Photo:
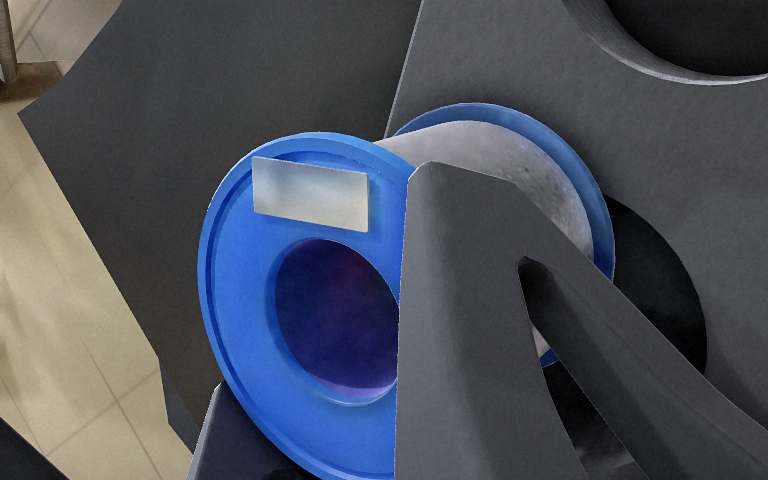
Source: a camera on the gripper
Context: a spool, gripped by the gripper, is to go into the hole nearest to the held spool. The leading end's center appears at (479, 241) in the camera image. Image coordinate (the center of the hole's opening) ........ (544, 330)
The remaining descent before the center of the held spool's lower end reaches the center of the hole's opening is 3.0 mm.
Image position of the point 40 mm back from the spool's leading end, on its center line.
(336, 320)
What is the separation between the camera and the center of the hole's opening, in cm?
13.9 cm
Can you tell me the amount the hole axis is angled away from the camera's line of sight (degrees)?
27.9°
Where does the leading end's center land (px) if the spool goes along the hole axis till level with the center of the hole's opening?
(486, 237)
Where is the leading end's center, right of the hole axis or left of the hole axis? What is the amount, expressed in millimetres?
left, 11 mm
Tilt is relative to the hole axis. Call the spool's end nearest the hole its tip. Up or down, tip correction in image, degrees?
Down 2.5°
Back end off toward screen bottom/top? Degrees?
Toward screen bottom, 2.5°
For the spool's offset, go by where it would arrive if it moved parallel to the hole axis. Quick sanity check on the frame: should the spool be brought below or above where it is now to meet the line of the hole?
Below
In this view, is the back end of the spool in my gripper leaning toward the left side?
Yes
